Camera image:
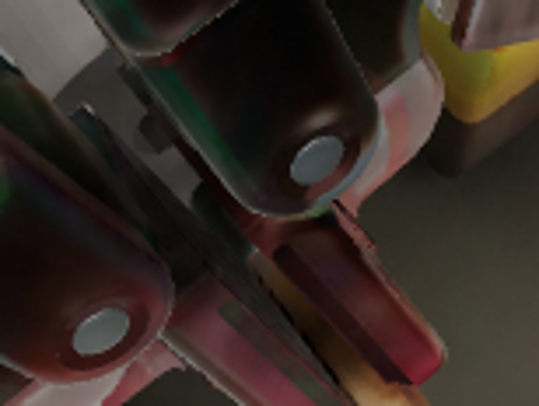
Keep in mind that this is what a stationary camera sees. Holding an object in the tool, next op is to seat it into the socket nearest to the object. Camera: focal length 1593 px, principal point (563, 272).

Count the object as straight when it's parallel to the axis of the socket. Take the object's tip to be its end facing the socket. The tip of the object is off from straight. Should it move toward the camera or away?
toward

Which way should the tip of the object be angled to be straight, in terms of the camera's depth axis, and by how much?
Toward the camera, 16°

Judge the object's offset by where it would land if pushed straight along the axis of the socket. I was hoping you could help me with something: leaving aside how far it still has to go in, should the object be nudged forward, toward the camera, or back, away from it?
forward
